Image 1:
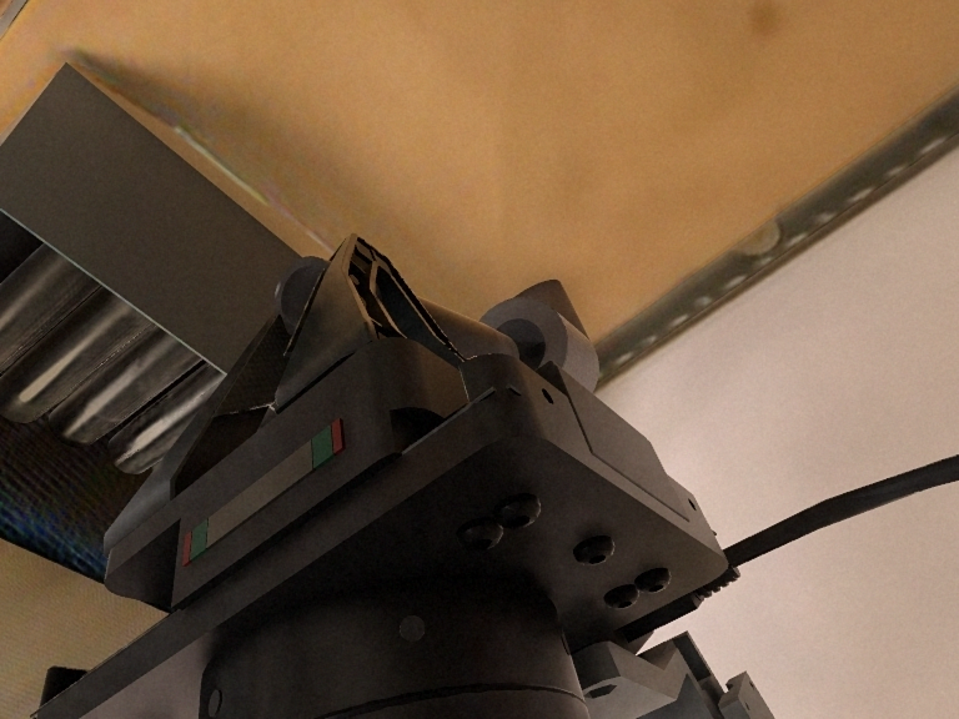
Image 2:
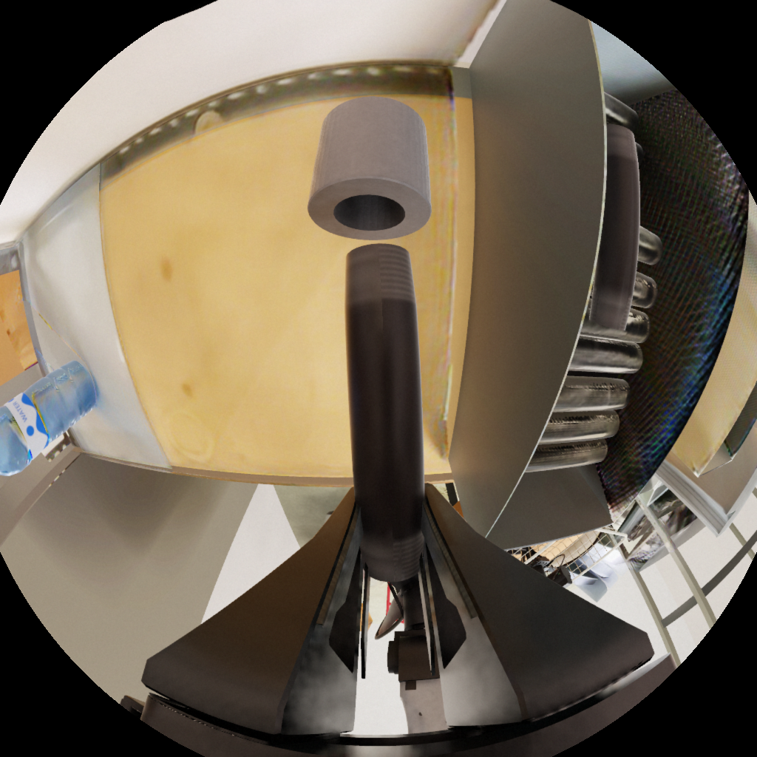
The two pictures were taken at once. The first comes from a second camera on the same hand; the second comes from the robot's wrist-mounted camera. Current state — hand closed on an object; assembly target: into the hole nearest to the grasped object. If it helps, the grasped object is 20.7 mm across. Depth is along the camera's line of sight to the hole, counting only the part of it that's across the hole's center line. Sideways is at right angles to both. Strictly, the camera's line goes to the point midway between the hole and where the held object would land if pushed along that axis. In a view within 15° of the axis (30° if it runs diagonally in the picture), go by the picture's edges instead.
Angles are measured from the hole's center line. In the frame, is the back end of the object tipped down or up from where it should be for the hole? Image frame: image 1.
down
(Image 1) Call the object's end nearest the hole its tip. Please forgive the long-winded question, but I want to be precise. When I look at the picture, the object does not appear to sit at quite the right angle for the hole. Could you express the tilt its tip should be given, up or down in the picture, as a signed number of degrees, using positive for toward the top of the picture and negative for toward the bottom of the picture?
-4.6°
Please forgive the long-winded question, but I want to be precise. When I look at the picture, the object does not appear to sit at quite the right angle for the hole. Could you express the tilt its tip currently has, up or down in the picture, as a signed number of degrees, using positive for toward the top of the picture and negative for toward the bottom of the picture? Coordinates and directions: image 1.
+4.6°
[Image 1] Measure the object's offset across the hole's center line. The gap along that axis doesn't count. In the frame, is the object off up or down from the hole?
down
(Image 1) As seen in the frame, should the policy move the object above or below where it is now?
Above
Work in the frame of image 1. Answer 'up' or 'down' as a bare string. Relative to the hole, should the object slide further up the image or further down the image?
up
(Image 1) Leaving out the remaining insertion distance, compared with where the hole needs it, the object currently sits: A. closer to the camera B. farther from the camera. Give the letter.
A
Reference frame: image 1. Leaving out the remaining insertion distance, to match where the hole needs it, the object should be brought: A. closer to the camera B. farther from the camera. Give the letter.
B
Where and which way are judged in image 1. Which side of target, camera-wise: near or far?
Near.
